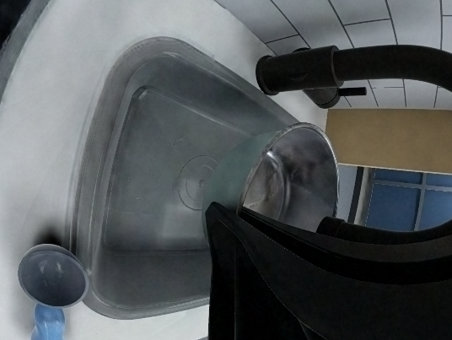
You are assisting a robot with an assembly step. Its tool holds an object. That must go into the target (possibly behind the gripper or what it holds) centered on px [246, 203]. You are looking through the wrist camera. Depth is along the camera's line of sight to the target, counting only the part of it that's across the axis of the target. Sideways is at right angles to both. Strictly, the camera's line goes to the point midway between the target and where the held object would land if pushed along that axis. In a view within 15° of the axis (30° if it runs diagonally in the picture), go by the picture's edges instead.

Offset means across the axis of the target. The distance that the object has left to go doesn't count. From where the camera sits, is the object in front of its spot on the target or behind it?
in front

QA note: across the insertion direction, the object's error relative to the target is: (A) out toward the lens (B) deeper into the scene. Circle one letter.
A

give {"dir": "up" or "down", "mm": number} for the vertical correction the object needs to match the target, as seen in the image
{"dir": "down", "mm": 1.4}

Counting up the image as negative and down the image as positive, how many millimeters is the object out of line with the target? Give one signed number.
-1.4 mm

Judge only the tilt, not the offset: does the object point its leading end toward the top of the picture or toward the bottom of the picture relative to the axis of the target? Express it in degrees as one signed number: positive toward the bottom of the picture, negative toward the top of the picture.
0

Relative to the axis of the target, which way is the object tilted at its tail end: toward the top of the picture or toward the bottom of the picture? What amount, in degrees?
0°

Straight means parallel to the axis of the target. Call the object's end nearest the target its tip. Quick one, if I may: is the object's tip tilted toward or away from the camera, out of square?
Away

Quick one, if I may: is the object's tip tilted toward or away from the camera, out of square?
Away

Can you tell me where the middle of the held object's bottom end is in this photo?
(250,202)

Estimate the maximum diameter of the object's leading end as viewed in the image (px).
111 px

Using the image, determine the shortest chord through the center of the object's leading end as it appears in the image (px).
79 px

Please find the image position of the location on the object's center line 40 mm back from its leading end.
(293,214)

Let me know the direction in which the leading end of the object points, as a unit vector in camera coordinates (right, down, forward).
[-0.70, -0.04, 0.71]

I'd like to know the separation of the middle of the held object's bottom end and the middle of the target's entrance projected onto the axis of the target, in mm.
5.5 mm

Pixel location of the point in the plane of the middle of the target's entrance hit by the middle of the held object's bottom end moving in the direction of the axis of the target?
(245,201)

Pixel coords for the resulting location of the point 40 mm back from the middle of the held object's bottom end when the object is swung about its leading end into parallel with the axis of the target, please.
(295,215)
